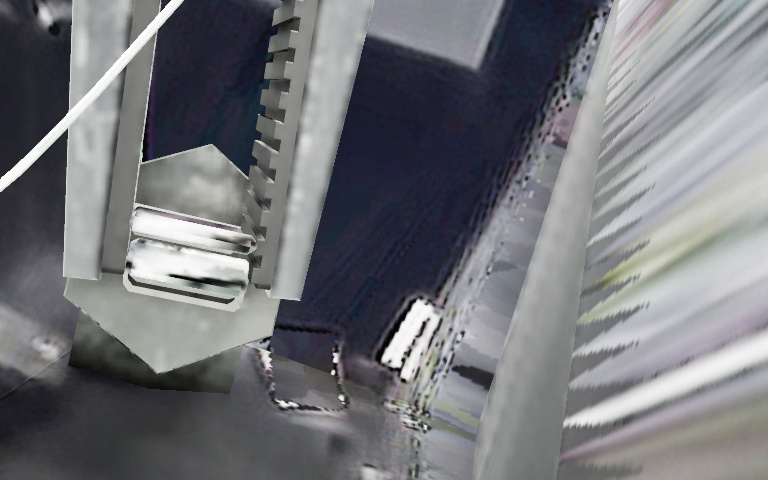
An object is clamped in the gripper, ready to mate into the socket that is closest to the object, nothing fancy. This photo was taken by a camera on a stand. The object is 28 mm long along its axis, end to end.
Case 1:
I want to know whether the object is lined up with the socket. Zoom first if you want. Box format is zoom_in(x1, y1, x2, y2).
zoom_in(30, 110, 300, 380)
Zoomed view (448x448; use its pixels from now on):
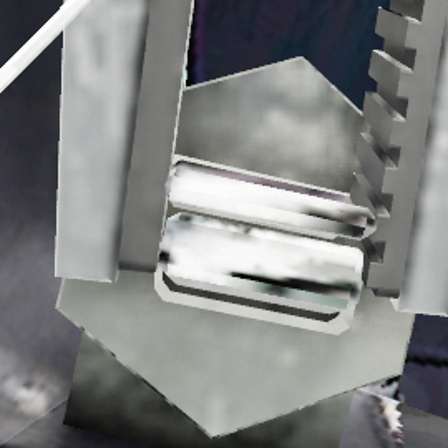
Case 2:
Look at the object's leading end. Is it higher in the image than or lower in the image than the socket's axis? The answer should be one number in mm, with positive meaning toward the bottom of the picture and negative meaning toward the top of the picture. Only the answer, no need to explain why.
-0.4
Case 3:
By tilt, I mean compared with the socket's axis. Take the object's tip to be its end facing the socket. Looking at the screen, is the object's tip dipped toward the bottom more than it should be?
Yes
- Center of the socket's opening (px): [257, 246]
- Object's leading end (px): [257, 243]
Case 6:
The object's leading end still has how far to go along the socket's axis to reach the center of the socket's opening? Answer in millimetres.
Can't tell exactly when looking along the axis: about 0 to 6 mm. A look from the side would settle it.
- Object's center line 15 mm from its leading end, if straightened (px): [260, 247]
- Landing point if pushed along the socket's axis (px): [256, 242]
